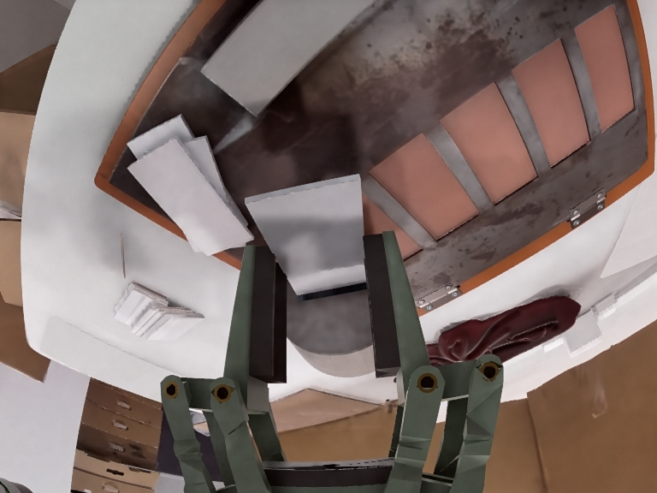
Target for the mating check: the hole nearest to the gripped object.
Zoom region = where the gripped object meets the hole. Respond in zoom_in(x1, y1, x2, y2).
zoom_in(210, 130, 440, 360)
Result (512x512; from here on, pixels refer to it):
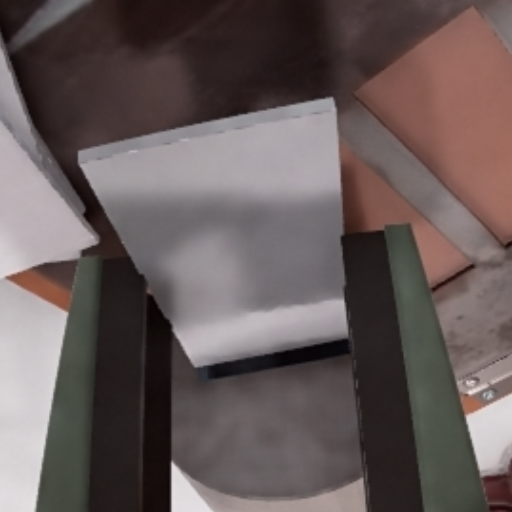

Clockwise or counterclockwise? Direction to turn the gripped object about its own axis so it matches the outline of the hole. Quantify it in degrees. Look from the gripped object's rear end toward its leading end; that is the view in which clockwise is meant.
Clockwise, 3 deg

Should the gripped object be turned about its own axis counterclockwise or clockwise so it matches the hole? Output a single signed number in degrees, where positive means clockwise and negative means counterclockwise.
3

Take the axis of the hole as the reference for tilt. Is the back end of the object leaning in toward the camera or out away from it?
toward

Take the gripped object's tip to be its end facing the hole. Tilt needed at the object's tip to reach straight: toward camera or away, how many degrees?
Toward, 13°

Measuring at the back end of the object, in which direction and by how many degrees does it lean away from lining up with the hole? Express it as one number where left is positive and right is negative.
-2°

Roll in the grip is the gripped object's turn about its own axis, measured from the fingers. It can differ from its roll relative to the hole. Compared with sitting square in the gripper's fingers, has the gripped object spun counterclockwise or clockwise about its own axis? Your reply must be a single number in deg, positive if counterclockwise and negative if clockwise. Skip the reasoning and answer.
6

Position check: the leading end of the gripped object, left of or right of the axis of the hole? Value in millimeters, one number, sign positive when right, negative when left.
-2.6

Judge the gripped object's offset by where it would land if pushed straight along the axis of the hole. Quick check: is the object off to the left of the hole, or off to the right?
It's off to the left.

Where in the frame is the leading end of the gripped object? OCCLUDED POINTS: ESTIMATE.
(270, 348)

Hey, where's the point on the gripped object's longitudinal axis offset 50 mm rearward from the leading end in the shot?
(234, 229)

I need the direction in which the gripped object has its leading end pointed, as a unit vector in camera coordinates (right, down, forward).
[0.12, 0.49, 0.86]

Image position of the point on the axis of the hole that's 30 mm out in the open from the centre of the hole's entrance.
(254, 273)

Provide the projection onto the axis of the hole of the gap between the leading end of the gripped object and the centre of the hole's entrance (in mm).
5.0 mm

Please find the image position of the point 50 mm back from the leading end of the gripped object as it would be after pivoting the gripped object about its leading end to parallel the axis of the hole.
(204, 185)

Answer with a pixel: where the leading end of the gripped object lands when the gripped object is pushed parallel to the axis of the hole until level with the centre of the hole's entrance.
(275, 360)
